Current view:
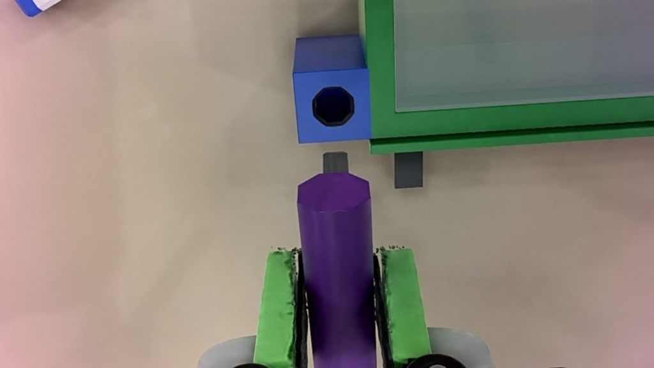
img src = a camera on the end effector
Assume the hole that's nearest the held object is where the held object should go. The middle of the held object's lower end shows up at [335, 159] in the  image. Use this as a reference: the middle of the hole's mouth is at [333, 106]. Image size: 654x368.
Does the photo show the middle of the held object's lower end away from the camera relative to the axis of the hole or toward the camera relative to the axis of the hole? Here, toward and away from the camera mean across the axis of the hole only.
away
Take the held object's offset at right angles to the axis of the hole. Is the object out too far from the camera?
Yes
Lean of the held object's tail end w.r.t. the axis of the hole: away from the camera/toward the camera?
away
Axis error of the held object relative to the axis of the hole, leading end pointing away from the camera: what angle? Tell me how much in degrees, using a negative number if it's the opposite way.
-4
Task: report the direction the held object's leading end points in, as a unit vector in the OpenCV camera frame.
[-0.01, -0.52, 0.86]
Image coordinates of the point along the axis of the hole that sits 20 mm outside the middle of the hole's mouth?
[334, 127]
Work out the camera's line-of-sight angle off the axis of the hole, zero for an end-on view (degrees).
20°
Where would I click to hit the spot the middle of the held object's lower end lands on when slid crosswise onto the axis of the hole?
[335, 144]
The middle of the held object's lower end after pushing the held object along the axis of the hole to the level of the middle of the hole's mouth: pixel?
[332, 120]
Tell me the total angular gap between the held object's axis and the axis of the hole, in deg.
4°
